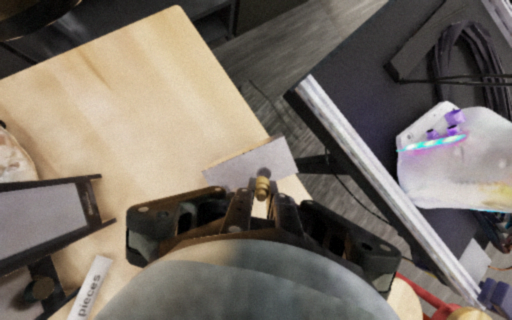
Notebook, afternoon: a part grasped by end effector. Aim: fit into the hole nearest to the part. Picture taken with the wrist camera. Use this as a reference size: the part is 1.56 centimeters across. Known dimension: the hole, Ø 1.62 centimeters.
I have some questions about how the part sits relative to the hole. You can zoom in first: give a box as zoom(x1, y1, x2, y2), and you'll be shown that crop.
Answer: zoom(200, 140, 300, 240)
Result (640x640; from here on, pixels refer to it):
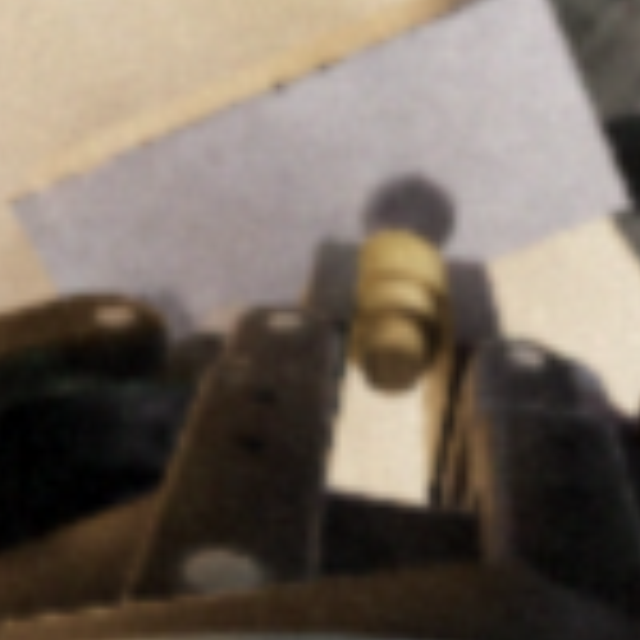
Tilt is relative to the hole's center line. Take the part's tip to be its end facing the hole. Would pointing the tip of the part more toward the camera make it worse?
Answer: Yes
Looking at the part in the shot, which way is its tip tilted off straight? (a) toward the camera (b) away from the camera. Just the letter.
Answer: a
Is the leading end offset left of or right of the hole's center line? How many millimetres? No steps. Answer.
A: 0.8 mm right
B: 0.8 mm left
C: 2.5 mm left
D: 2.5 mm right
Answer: C
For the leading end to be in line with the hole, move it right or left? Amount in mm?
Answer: Right, 2.5 mm
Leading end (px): [394, 275]
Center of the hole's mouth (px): [408, 219]
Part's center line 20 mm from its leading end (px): [392, 351]
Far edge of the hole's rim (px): [409, 263]
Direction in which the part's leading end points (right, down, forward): [0.04, -0.40, 0.92]
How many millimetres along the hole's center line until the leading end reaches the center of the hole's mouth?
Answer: Unclear at this size: roughly 5 to 25 mm. A closer look would help.
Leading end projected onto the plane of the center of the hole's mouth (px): [393, 221]
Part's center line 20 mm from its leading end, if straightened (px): [395, 340]
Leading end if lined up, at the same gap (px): [411, 272]
